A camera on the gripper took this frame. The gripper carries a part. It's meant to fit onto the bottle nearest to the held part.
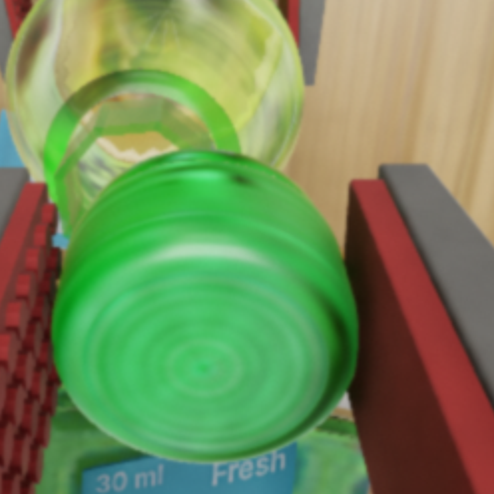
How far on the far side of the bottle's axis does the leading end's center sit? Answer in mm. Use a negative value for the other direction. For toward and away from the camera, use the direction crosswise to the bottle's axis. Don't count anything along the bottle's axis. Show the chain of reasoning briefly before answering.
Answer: Leading end at (201, 255), bottle at (136, 199)
Gap along the axis ≈ 24.1 mm
Pushed straight on, it lands at (198, 178)
Its miss has a component of 26.3 px towards the camera
Scale that way ≈ 6.5 px/mm
Offset = 26.3 / 6.5 = 4.0 mm
So: -4.0

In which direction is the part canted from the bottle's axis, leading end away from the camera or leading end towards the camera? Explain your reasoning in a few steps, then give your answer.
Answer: Leading end at (201, 255)
10 mm back along its center line: (202, 316)
If it were straight, that would be at (202, 301)
The difference has a component of 15.9 px away from the camera
At about 8.84 px/mm, that's 15.9 / 8.84 = 1.8 mm
Its tail end leans asin(1.8 / 10) = 10° that way, so its leading end points towards the camera
So: towards

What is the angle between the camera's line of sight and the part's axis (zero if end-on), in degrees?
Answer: 37

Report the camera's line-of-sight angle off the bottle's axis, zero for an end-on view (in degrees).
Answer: 23

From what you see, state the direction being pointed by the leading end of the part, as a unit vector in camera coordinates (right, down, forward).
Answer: [0.06, -0.45, 0.89]

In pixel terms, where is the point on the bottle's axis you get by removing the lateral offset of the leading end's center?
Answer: (122, 281)
